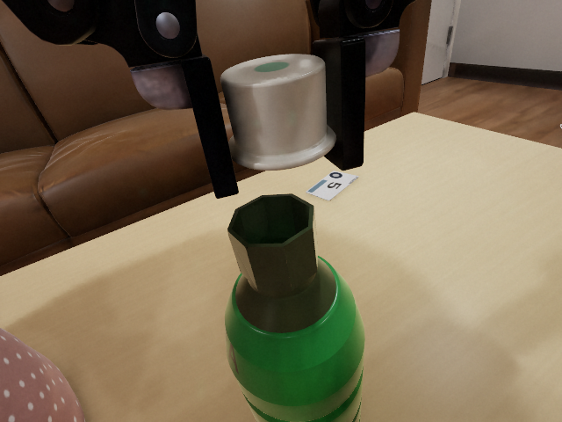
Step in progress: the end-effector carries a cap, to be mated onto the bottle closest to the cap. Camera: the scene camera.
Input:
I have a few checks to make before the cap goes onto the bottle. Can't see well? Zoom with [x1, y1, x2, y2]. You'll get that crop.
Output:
[90, 10, 400, 320]
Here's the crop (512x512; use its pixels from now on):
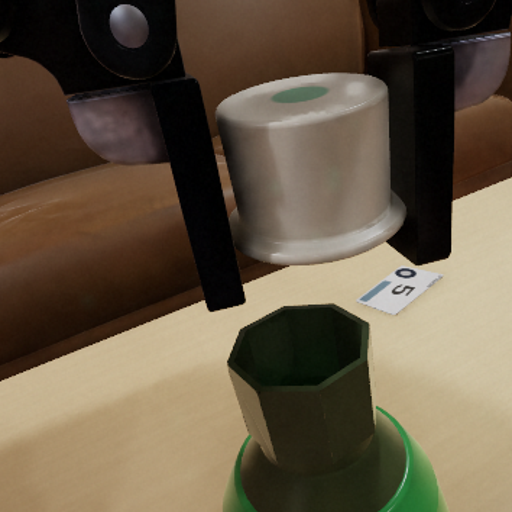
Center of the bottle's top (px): (299, 342)
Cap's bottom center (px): (316, 219)
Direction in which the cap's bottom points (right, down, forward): [0.13, 0.77, 0.63]
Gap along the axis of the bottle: 18 mm
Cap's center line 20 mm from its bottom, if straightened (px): (300, 114)
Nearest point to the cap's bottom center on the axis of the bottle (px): (283, 261)
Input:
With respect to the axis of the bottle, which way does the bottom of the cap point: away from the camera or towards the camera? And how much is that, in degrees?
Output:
Away, 3°
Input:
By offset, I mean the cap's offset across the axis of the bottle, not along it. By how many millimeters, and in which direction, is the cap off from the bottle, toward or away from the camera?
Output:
16 mm away from the camera
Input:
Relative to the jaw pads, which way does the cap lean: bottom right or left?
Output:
Right
